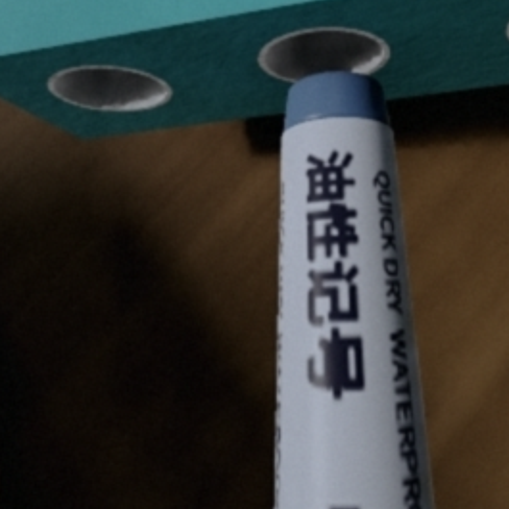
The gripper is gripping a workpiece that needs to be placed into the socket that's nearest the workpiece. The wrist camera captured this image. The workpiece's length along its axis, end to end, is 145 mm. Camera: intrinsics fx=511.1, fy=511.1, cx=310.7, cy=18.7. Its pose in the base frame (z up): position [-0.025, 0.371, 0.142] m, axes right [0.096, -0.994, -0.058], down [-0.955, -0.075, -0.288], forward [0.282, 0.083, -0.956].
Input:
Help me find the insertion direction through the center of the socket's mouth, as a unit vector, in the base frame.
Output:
[0.95, 0.13, -0.27]
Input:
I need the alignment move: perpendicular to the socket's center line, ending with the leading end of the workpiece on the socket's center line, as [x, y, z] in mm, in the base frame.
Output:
[0.8, 1.6, 3.5]
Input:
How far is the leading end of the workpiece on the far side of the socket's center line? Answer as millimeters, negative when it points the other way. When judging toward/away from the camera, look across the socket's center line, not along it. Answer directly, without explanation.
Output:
4
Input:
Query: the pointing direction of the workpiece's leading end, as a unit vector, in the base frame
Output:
[0.95, 0.13, -0.27]
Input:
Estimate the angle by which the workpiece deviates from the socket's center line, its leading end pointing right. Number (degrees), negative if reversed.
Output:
0
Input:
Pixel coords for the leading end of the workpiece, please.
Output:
(335, 88)
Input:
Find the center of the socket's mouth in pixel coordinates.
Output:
(323, 58)
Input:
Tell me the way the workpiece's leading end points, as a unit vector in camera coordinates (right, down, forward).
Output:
[-0.02, -0.84, 0.54]
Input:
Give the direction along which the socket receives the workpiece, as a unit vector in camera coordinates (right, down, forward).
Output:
[-0.03, -0.84, 0.53]
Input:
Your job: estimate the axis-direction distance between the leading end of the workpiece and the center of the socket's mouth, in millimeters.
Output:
4
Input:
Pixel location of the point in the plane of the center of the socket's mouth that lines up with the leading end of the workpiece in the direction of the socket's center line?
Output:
(333, 68)
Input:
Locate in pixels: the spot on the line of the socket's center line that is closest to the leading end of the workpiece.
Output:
(324, 79)
